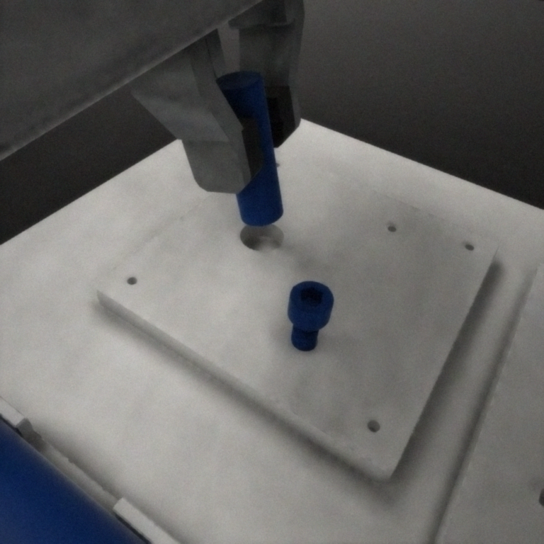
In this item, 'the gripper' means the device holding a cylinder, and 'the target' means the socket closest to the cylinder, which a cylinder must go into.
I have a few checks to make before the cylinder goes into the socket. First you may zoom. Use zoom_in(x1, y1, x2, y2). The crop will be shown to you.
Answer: zoom_in(150, 20, 400, 270)
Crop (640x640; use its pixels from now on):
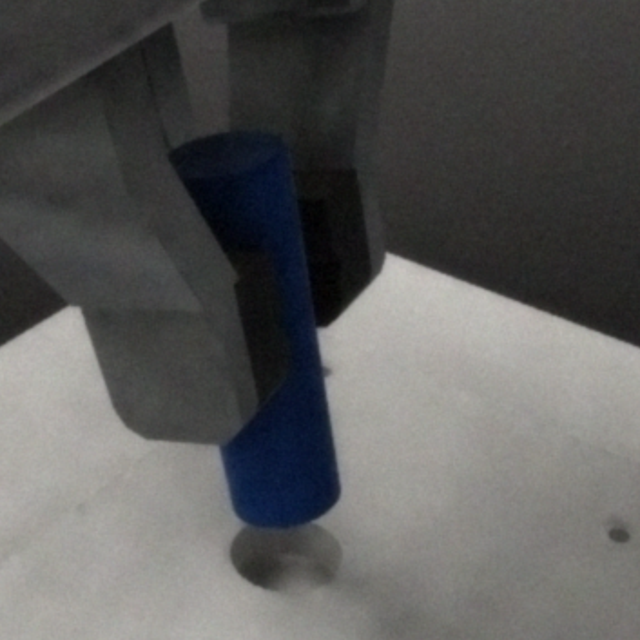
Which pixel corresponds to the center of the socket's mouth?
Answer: (286, 553)
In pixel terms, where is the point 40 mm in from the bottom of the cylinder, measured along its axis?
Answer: (235, 228)
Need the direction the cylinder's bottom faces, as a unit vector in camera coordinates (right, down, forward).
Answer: [0.14, 0.75, 0.65]
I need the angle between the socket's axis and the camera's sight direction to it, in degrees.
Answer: 49 degrees
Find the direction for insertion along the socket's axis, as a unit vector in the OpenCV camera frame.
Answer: [-0.07, 0.69, 0.72]
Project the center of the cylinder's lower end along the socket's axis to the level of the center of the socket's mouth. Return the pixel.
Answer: (283, 549)
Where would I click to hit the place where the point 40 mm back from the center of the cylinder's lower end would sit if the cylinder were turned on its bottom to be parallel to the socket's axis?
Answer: (305, 238)
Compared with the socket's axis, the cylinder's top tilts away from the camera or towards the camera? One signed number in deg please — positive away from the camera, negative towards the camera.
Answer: 5
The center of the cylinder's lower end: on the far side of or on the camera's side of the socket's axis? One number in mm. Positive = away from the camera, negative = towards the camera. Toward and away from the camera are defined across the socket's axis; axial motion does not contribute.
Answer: 0.8
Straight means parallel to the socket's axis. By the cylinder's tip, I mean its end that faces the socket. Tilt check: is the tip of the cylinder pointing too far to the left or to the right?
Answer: right
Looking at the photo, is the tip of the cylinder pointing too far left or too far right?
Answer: It's pointing too far right.
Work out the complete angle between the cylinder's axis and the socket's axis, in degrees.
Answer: 13 degrees
